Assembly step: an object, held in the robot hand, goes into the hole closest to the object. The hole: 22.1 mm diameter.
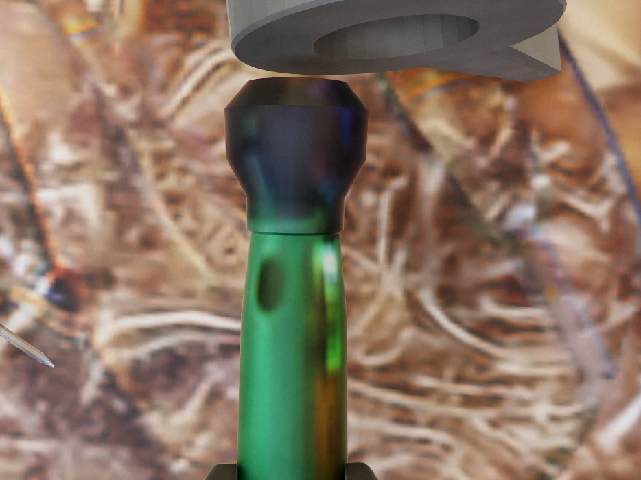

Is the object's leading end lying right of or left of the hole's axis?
Left

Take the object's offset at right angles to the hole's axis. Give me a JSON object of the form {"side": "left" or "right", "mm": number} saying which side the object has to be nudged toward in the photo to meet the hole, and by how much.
{"side": "right", "mm": 13.6}

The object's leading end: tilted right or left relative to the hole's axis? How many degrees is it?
6.8 degrees right

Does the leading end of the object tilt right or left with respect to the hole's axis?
Right

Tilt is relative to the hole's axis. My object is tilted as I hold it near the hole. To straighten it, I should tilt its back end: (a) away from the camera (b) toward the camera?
b

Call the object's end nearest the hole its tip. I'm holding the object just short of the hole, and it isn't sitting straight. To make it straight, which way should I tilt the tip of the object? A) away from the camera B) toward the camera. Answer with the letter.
A
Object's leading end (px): (297, 82)
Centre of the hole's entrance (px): (395, 39)
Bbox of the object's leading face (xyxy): [237, 76, 356, 88]
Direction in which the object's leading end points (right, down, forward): [0.01, -1.00, -0.06]
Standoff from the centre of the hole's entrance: 4.4 mm
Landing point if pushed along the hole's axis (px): (293, 49)
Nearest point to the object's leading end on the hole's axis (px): (398, 72)
